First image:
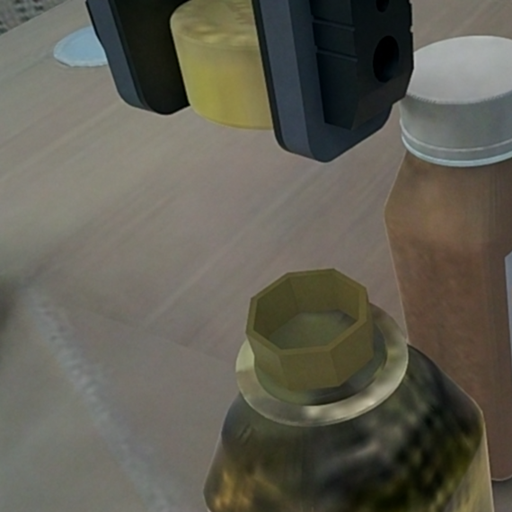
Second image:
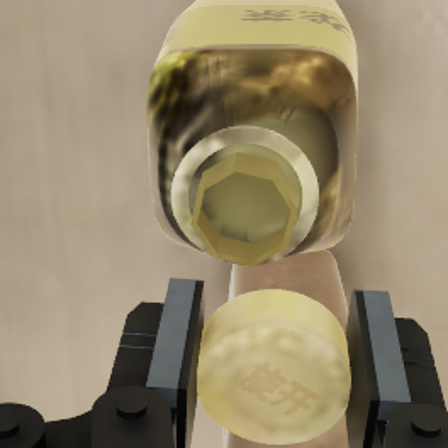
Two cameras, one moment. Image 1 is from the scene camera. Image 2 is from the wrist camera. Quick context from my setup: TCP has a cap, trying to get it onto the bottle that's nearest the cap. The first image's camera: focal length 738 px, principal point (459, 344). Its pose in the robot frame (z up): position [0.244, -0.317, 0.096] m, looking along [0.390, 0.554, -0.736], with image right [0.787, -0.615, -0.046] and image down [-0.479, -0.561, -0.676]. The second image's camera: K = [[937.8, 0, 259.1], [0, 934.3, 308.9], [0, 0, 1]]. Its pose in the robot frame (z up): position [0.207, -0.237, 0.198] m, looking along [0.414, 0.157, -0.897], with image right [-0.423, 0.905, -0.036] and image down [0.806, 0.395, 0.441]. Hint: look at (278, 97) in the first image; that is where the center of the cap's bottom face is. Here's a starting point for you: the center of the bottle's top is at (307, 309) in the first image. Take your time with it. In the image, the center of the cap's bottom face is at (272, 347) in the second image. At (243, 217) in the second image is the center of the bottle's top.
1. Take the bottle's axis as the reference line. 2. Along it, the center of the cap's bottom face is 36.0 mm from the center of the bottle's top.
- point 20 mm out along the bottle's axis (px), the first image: (284, 228)
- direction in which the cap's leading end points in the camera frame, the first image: [-0.02, 0.76, 0.65]
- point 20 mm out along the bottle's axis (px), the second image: (239, 250)
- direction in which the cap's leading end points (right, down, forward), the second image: [0.04, -0.56, 0.83]
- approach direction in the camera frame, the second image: [0.04, -0.44, 0.90]
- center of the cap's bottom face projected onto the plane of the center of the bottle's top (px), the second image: (276, 274)
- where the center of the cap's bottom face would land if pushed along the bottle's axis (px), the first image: (316, 255)

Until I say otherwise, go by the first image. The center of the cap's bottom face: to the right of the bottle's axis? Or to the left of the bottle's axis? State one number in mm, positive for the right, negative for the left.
4.6

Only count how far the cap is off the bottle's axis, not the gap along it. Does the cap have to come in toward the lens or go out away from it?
in

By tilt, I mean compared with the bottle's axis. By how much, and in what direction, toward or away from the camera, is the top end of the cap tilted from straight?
6° away from the camera

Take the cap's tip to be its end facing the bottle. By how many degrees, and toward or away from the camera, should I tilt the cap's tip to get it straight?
6 degrees, away from the camera.

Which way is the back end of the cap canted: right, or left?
It's canted right.

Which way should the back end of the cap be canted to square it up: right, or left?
It should be canted left.
